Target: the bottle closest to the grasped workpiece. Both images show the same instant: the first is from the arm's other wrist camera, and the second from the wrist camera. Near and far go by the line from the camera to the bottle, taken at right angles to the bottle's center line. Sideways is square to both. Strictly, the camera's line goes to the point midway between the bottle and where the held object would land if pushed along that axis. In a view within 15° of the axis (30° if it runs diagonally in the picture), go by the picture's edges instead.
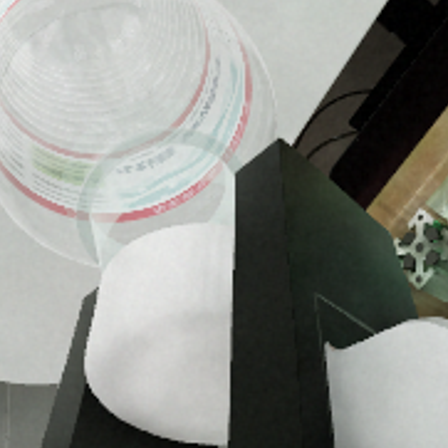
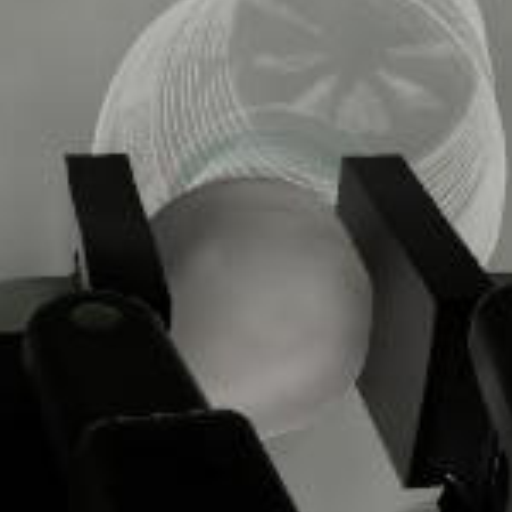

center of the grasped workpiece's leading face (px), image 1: (210, 304)
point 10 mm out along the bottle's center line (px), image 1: (182, 250)
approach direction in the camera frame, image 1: [-0.27, -0.47, 0.84]
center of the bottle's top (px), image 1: (167, 212)
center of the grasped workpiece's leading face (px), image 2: (238, 290)
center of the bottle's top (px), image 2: (267, 239)
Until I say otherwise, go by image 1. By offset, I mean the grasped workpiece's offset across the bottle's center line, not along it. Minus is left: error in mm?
0.6 mm
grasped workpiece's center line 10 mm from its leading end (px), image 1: (206, 378)
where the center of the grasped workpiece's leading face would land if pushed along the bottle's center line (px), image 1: (170, 210)
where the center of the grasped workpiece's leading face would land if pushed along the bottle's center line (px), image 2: (262, 237)
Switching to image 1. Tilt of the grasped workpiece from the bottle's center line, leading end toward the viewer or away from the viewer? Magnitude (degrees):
toward, 3°
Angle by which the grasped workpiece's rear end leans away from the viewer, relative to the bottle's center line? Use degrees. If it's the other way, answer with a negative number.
3
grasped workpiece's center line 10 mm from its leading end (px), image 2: (254, 332)
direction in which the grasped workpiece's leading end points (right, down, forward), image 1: [0.05, -0.61, 0.79]
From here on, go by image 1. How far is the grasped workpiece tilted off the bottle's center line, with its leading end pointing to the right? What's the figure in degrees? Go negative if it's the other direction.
20
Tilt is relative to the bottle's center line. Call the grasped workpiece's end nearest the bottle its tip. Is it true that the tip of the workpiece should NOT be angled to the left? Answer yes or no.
no
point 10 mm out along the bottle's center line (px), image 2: (257, 261)
